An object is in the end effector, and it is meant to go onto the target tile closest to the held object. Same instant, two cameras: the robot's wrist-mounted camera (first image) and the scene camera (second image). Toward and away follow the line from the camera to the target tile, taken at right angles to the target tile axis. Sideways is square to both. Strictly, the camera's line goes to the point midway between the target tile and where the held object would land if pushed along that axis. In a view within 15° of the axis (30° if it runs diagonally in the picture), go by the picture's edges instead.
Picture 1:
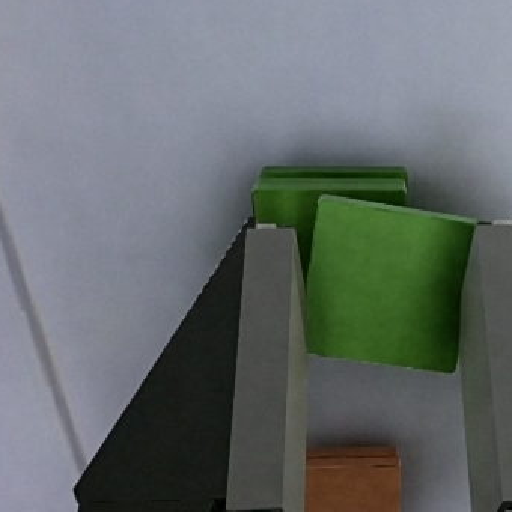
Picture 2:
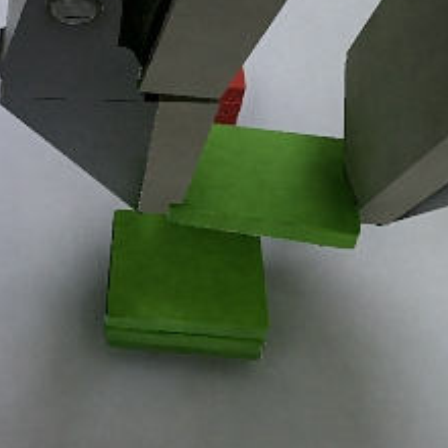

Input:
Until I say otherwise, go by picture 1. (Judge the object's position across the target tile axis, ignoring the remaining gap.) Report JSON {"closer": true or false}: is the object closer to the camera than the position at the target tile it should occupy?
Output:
{"closer": true}
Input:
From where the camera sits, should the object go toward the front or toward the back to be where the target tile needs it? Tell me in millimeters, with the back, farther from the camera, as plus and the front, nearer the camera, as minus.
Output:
+3 mm
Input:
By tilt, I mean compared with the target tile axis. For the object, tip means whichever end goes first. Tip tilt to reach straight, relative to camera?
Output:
6° toward the camera.
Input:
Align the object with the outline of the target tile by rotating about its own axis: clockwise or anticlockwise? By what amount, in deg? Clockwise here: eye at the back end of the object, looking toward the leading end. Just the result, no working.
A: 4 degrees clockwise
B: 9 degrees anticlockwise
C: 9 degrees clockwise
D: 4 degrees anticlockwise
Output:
B
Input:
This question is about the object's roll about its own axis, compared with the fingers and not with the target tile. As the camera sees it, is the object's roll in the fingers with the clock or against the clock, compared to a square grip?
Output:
with the clock
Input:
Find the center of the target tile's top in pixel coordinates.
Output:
[331, 258]
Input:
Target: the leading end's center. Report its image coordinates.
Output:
[389, 284]
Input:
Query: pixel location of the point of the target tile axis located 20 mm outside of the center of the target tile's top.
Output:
[327, 320]
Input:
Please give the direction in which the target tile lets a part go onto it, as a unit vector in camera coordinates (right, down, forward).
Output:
[-0.04, -0.52, 0.85]
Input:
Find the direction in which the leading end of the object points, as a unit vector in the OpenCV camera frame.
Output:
[-0.04, -0.43, 0.90]
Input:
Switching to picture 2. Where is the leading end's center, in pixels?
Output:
[263, 187]
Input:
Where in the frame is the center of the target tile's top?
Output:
[186, 263]
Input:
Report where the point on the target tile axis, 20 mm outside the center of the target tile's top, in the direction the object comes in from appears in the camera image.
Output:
[205, 169]
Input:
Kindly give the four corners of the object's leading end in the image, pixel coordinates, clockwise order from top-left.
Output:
[190, 136], [351, 155], [354, 252], [166, 222]
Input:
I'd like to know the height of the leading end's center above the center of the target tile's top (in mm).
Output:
15
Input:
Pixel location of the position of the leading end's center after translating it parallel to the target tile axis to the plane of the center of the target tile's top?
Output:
[243, 254]
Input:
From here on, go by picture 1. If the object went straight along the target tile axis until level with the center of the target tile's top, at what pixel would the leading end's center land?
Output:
[386, 242]
